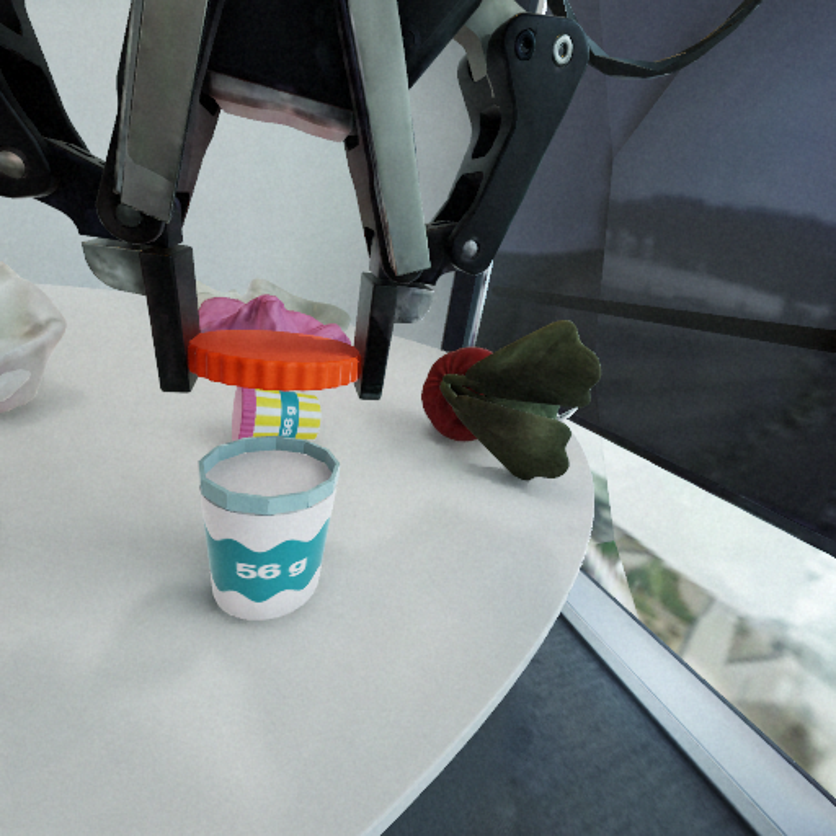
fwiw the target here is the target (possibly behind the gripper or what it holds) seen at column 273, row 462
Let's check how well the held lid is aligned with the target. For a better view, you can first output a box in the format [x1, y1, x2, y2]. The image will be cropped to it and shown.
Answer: [110, 300, 360, 550]
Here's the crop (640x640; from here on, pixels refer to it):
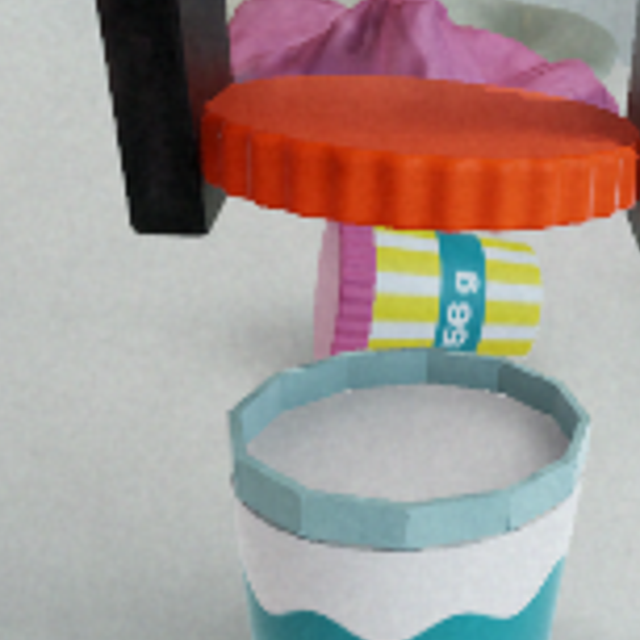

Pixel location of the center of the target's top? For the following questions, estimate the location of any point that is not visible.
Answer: (419, 414)

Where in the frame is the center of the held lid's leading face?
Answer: (437, 173)

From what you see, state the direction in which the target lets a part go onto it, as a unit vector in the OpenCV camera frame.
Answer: [-0.16, 0.93, 0.33]

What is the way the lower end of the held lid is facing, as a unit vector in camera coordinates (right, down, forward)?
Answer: [-0.13, 0.94, 0.33]

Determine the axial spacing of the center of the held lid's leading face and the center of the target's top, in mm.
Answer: 33 mm

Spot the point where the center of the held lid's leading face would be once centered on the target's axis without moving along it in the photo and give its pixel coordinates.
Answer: (429, 174)

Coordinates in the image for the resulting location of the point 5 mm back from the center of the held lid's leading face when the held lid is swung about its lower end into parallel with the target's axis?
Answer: (438, 134)

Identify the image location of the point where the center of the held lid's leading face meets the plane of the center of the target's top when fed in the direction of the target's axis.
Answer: (426, 412)

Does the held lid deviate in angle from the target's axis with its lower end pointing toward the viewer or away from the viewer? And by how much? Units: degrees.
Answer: Toward, 1 deg

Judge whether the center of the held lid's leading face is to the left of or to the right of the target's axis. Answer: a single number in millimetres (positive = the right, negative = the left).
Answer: 1

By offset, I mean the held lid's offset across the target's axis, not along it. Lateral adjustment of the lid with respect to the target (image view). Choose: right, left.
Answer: Left
